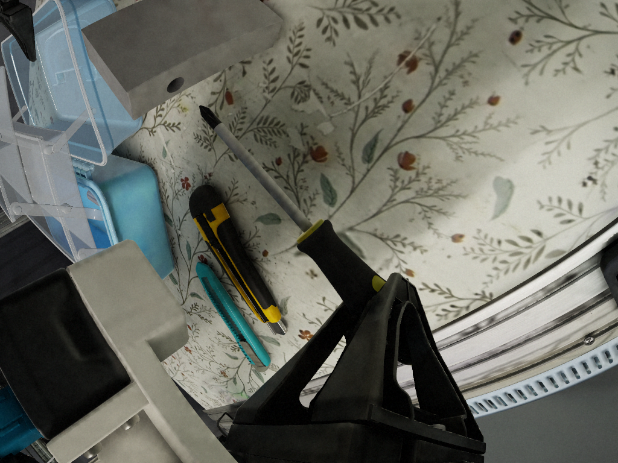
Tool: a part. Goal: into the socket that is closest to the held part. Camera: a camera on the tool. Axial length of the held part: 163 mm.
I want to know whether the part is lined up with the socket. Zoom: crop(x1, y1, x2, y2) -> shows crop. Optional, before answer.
crop(150, 30, 270, 150)
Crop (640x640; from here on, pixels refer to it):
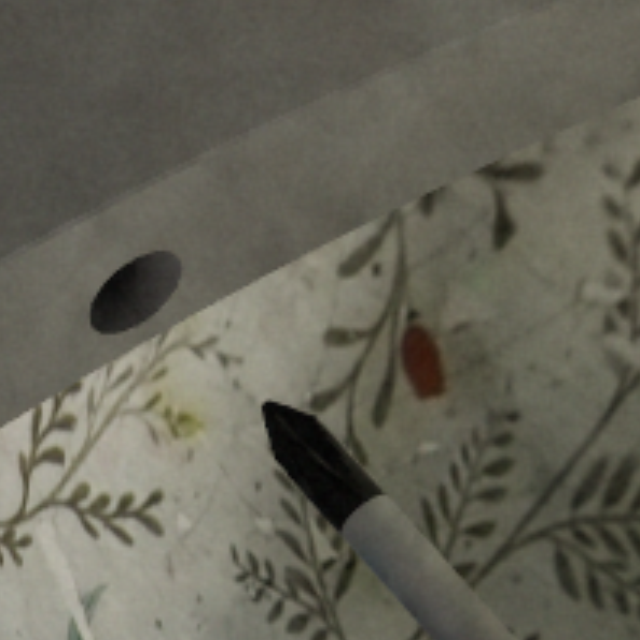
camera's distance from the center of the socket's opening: 17.4 cm
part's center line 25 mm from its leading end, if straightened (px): [438, 599]
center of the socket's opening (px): [136, 292]
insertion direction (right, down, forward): [-0.66, -0.75, -0.06]
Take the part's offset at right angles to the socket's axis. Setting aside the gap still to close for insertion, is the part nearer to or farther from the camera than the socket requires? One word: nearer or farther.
nearer
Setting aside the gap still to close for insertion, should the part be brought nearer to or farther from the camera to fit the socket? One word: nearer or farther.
farther
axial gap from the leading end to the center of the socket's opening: 23.6 mm
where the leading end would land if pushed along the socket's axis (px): [123, 243]
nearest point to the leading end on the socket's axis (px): [273, 449]
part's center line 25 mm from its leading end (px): [439, 600]
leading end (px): [265, 404]
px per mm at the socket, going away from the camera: 5.3
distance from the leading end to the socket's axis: 8.5 mm
